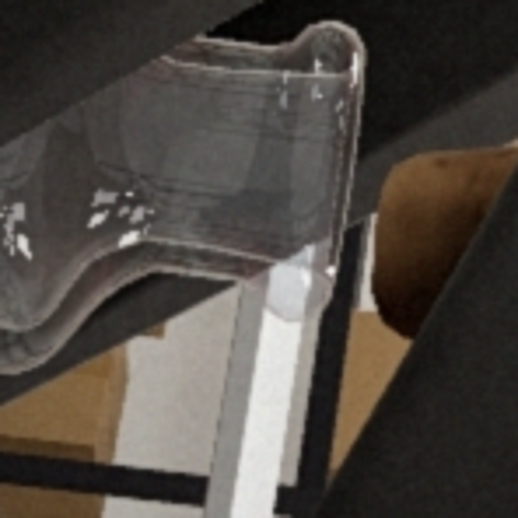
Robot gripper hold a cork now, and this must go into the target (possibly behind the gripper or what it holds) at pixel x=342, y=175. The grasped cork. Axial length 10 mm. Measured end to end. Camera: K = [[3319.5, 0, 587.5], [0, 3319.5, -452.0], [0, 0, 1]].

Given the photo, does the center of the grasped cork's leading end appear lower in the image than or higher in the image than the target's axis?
lower

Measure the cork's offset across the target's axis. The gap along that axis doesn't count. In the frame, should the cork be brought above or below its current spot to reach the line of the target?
Above

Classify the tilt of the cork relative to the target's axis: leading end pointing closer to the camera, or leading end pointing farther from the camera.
farther

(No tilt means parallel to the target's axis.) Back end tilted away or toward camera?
toward

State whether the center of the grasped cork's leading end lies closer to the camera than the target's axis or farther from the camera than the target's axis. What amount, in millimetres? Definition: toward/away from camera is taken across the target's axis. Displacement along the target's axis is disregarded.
Unclear from this view: somewhere between 25.0 mm closer and 11.0 mm closer. A closer look or another angle would help.
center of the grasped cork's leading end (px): [382, 240]
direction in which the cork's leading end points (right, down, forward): [-0.97, -0.06, 0.22]
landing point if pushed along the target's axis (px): [317, 232]
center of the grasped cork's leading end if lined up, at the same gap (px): [399, 181]
